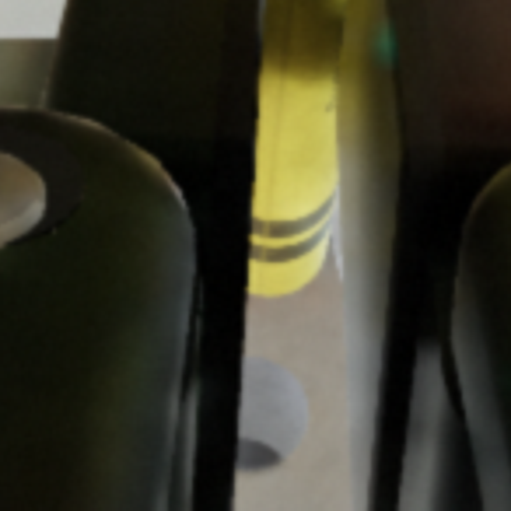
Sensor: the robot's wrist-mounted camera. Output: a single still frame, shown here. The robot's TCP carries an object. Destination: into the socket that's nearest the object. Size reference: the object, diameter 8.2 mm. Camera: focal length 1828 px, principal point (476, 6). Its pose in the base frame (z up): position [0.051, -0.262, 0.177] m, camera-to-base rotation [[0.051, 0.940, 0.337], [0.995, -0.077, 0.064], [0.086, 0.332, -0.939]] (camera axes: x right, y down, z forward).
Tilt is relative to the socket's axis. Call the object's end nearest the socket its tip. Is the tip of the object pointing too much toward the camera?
No
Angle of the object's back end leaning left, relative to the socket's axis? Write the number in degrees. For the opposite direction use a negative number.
0
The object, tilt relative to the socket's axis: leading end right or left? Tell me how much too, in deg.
0°
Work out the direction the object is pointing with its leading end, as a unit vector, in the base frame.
[0.76, -0.13, -0.63]
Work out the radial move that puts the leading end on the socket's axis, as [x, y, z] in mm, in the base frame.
[-1.2, 0.2, -1.7]
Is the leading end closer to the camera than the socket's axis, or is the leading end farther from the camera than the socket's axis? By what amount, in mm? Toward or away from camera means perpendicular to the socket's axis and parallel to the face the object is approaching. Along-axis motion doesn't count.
closer, 2 mm
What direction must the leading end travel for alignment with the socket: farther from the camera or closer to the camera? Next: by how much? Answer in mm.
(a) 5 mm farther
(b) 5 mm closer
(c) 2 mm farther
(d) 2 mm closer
c
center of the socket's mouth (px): (248, 412)
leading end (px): (268, 244)
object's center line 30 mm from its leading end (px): (292, 29)
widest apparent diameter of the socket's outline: 122 px
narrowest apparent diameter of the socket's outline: 113 px
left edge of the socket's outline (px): (187, 407)
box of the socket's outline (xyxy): [186, 356, 308, 471]
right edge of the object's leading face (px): (326, 249)
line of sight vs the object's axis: 24°
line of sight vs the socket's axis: 23°
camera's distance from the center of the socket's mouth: 16.3 cm
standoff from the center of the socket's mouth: 35 mm
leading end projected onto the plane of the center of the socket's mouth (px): (246, 435)
